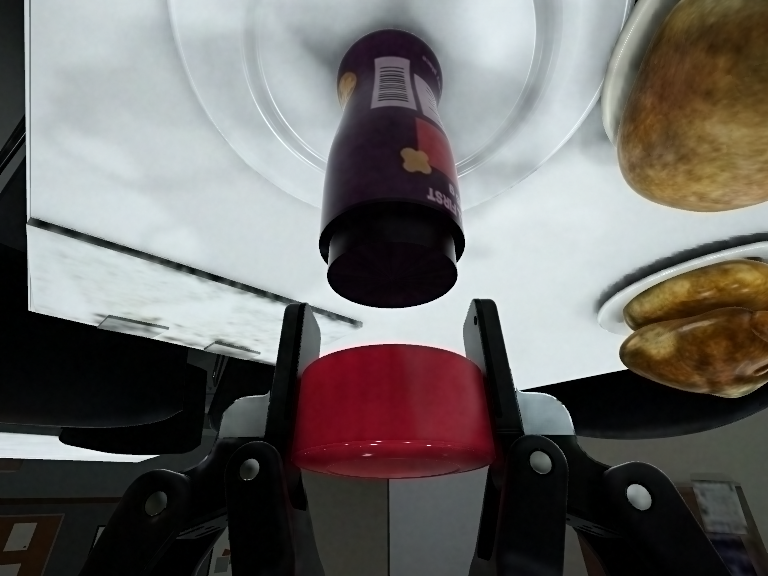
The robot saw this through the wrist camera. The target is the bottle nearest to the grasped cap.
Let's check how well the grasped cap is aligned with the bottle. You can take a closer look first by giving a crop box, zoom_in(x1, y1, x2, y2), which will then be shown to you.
zoom_in(180, 150, 530, 500)
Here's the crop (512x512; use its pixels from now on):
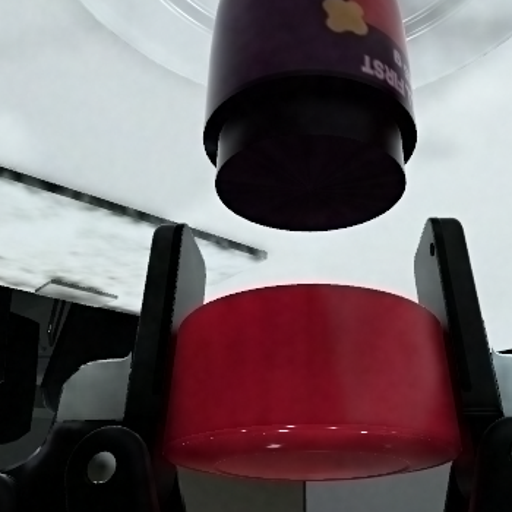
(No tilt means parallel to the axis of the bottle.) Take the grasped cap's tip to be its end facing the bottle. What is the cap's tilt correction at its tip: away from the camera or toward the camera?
The tip needs 5° toward the camera.
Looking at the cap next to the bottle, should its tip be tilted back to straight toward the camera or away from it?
Its tip should be tilted back toward the camera.
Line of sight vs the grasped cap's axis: 70°
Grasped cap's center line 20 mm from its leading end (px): (311, 452)
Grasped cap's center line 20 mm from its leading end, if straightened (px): (310, 454)
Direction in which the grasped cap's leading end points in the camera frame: [0.00, -0.83, 0.56]
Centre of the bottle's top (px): (310, 190)
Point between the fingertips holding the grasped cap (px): (307, 231)
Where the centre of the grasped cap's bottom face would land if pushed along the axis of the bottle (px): (307, 191)
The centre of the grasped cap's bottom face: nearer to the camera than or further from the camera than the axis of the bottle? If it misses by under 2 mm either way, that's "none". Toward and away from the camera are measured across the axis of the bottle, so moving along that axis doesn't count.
none
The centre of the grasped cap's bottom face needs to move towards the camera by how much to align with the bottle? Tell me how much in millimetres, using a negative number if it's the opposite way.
0.3
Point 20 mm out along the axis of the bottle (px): (311, 275)
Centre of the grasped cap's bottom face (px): (309, 339)
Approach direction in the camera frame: [0.00, -0.87, 0.49]
